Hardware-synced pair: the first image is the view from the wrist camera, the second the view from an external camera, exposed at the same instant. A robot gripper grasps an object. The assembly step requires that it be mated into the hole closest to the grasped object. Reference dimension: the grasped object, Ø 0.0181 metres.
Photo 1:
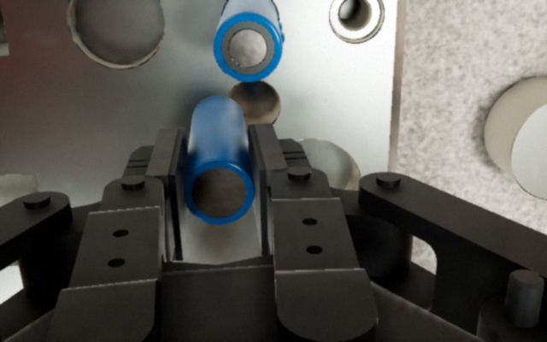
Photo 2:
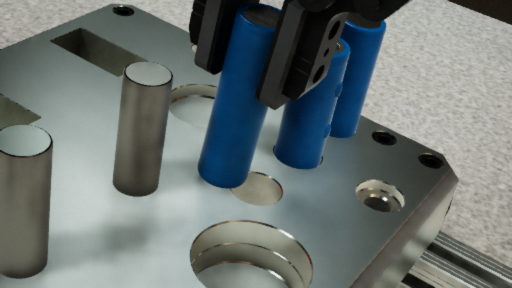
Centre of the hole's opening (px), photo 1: (253, 105)
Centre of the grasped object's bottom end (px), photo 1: (218, 119)
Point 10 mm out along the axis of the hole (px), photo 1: (253, 114)
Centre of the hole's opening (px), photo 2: (256, 188)
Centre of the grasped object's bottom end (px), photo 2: (221, 172)
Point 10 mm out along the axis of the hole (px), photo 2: (261, 165)
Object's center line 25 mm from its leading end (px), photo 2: (237, 116)
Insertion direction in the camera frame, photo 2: [-0.18, 0.81, 0.56]
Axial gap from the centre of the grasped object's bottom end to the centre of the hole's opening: 2 mm
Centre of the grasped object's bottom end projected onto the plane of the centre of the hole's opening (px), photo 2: (221, 177)
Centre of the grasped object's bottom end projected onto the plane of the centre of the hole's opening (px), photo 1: (218, 118)
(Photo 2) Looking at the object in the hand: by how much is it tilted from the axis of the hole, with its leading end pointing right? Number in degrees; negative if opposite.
-3
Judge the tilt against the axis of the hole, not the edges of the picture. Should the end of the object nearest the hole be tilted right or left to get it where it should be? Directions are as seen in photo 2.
right
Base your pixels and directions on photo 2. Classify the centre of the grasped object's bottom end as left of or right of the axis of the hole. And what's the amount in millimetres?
13 mm left
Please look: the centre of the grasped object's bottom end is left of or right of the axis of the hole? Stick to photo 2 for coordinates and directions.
Left
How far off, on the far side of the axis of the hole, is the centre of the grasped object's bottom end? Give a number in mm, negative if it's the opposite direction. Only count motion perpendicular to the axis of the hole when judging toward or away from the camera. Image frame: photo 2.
2
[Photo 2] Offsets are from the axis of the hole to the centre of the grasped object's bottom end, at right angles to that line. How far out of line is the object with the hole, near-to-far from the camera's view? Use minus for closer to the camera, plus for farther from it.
+2 mm
